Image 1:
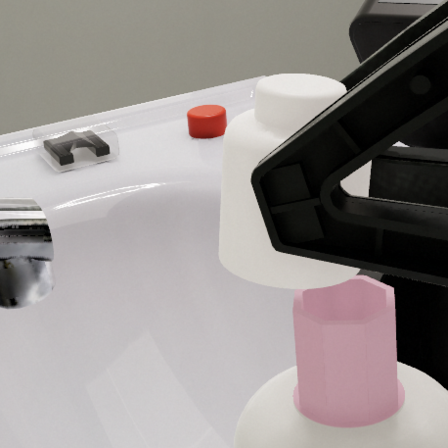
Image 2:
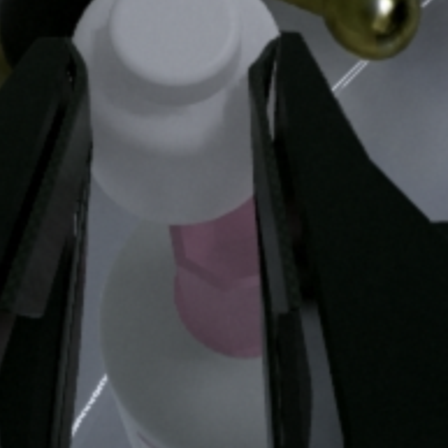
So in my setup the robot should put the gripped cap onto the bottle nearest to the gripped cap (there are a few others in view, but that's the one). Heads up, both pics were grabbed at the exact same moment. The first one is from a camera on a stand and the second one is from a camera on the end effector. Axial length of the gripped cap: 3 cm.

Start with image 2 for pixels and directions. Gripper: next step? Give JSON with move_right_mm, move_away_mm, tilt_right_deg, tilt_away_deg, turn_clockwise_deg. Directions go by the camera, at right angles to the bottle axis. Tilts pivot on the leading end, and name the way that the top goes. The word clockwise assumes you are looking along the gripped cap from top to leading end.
{"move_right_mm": 5.0, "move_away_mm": -8.3, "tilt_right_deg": -3, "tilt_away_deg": 7, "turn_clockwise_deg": 0}
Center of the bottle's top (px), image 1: (344, 299)
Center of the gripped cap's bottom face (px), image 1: (290, 257)
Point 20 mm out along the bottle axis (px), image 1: (339, 192)
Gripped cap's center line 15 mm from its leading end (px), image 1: (295, 171)
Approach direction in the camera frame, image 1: [0.09, 0.92, 0.39]
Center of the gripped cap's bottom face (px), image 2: (181, 132)
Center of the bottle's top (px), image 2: (238, 224)
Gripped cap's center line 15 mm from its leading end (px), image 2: (178, 80)
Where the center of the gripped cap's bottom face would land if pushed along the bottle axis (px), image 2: (189, 173)
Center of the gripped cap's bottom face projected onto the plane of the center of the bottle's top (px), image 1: (294, 314)
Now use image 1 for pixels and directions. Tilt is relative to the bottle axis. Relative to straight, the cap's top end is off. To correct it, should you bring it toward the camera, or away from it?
toward
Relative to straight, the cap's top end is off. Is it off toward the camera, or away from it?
away
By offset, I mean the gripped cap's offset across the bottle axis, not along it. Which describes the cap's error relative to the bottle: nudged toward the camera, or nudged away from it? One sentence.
It's nudged toward the camera.
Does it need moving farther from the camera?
Yes.
